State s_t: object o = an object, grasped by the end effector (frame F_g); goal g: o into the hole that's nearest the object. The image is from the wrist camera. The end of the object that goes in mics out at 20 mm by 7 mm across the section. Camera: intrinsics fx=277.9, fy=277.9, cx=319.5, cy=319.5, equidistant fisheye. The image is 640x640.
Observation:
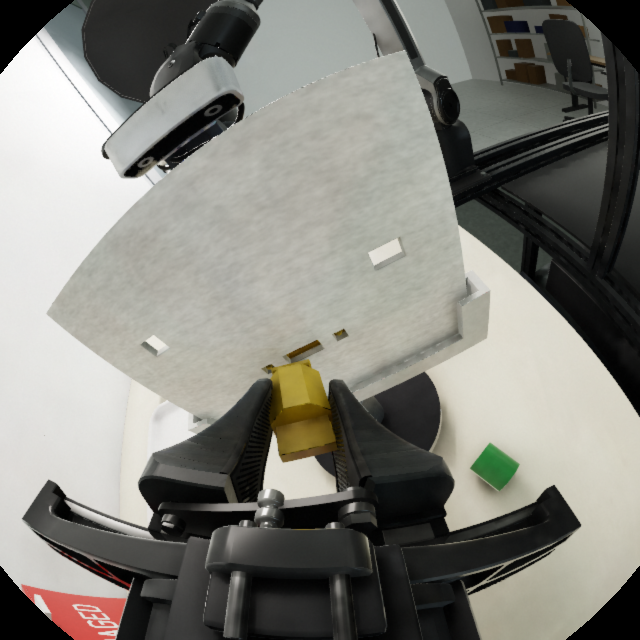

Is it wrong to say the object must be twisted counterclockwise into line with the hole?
No

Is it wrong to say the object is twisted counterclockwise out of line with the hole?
Yes

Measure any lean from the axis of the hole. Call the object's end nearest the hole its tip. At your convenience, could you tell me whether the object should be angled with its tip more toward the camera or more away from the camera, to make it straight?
Toward

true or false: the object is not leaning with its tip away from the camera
false

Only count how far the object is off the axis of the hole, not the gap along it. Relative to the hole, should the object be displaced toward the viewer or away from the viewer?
Away from the viewer

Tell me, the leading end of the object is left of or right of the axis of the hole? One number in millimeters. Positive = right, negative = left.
-7.8

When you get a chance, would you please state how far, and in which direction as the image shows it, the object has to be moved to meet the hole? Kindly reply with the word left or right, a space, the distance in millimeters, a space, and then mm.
right 7.8 mm

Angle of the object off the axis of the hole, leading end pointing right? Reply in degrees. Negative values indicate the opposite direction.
-2

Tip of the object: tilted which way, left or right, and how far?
2° to the left

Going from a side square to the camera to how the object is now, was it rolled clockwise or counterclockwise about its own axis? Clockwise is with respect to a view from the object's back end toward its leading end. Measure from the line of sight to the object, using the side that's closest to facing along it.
counterclockwise

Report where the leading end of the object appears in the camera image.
(291, 367)

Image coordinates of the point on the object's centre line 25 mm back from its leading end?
(298, 402)

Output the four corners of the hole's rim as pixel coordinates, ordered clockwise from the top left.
(283, 357), (317, 340), (324, 349), (291, 364)

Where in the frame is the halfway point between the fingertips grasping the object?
(300, 397)

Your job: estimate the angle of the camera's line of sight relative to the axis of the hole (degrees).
50°

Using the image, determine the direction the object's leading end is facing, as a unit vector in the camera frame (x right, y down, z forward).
[-0.20, -0.48, 0.85]

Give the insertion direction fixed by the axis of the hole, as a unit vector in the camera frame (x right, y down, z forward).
[-0.19, -0.67, 0.71]

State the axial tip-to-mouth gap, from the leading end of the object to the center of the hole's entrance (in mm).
12.7 mm

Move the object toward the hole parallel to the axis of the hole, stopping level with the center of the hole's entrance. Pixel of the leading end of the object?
(288, 349)

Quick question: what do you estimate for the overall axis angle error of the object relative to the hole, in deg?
14°
